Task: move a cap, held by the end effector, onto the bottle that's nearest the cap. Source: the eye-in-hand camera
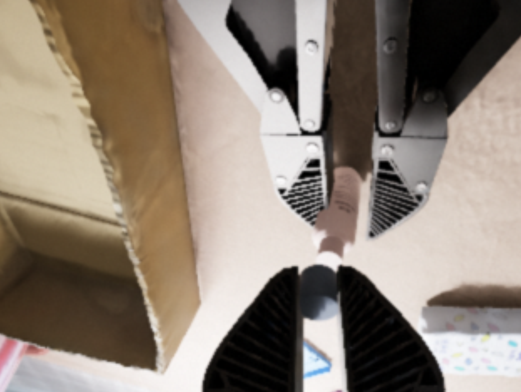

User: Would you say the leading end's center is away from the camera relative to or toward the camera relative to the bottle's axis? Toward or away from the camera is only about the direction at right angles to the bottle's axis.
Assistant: toward

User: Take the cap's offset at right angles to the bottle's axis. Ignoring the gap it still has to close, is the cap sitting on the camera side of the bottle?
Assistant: Yes

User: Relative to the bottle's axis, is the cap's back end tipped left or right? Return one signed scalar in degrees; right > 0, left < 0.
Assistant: 10

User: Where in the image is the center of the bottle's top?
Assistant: (328, 261)

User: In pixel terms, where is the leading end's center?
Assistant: (318, 278)

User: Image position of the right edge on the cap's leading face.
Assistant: (338, 279)

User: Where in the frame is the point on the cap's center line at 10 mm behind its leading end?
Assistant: (318, 297)

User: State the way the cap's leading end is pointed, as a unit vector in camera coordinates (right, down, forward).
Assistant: [0.01, -0.64, 0.77]

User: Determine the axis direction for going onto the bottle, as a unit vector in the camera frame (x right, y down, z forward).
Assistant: [0.18, -0.64, 0.74]

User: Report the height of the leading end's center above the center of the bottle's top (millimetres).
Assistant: 18.2 mm

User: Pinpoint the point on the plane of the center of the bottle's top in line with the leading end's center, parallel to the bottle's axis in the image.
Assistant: (324, 247)

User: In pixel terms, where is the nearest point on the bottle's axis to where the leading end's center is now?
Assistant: (323, 292)
